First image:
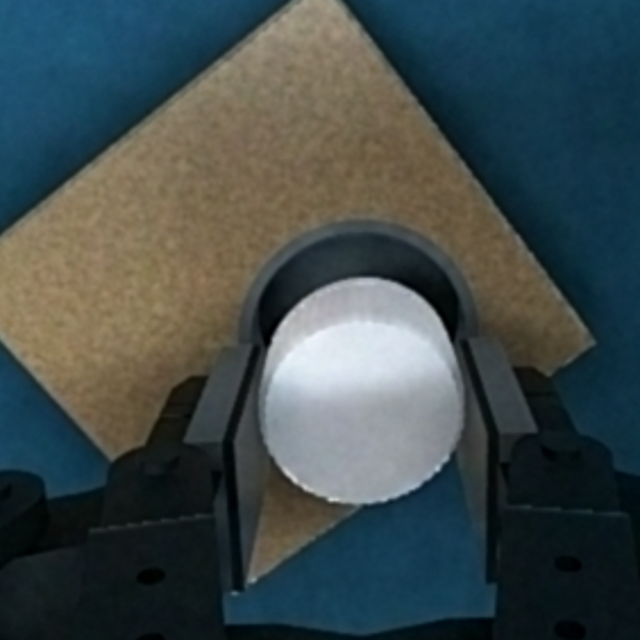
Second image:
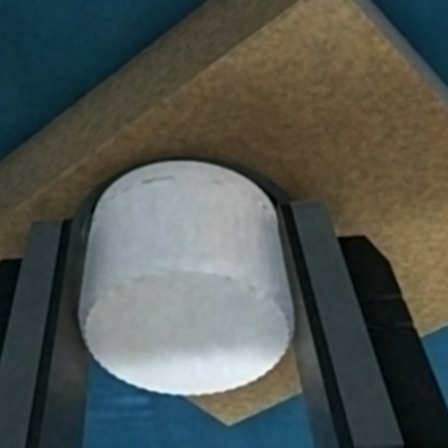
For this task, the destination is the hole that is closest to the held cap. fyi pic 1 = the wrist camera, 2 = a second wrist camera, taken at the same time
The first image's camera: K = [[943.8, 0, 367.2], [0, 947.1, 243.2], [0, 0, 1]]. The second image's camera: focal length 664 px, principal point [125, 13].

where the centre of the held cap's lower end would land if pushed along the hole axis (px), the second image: [182, 225]
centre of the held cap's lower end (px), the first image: [359, 365]
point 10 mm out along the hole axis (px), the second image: [188, 294]
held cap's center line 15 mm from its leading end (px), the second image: [186, 306]
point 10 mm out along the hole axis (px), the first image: [358, 357]
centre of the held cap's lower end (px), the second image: [182, 229]
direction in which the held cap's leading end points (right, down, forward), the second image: [0.04, -0.51, 0.86]
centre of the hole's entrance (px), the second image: [185, 245]
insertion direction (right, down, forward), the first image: [-0.01, -0.25, 0.97]
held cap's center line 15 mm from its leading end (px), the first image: [360, 400]

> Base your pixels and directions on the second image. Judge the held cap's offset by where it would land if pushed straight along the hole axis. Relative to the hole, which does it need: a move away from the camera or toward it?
away

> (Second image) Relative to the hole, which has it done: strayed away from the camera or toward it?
toward
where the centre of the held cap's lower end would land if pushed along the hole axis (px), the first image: [359, 363]
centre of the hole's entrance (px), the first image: [358, 336]

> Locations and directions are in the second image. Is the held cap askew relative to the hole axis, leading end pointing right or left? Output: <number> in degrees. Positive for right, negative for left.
1
